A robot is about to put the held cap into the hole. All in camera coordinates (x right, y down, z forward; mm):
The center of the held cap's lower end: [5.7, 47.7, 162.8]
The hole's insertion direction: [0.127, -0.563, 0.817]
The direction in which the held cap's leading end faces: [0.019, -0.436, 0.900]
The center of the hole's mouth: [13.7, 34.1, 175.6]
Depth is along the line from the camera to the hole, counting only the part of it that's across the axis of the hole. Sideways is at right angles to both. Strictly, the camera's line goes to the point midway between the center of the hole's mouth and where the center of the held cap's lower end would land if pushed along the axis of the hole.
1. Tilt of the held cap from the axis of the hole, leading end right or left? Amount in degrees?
5.8° left
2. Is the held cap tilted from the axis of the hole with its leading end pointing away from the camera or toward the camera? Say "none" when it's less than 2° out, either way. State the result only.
Away
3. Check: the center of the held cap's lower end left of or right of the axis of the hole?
Left
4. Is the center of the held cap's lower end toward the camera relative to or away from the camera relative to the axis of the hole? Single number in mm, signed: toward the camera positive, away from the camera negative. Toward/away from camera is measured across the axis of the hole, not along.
-4.2
